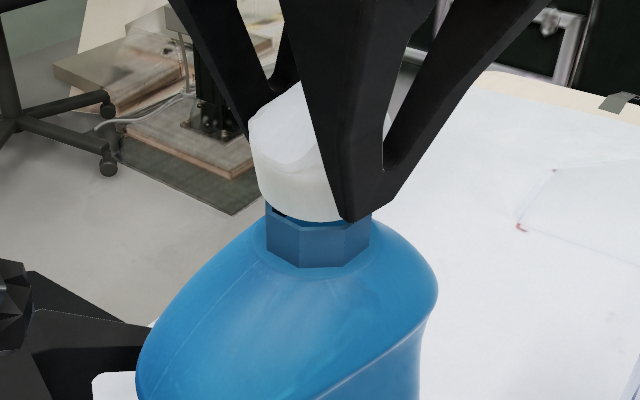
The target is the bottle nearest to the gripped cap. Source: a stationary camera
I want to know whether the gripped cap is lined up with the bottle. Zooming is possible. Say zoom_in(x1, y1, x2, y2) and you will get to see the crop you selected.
zoom_in(210, 80, 440, 310)
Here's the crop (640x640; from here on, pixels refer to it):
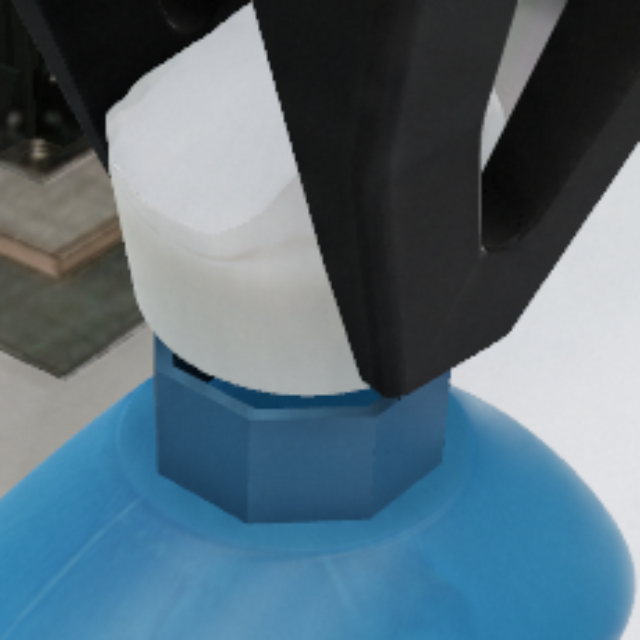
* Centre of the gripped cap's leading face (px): [315, 255]
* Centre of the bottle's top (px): [299, 332]
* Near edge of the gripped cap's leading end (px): [314, 397]
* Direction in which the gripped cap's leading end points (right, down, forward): [0.06, 0.66, 0.75]
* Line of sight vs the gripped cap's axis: 44 degrees
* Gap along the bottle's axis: 4.9 mm
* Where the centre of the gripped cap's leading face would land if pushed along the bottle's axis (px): [313, 303]
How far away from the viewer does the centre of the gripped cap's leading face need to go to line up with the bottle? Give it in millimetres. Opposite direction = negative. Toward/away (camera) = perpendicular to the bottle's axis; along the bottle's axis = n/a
-4.6
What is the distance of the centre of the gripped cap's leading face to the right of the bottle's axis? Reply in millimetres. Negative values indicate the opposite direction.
1.1
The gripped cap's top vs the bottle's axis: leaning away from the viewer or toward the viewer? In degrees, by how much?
Toward, 15 degrees
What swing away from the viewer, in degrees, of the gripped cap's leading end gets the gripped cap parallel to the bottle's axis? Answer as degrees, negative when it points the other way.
-15
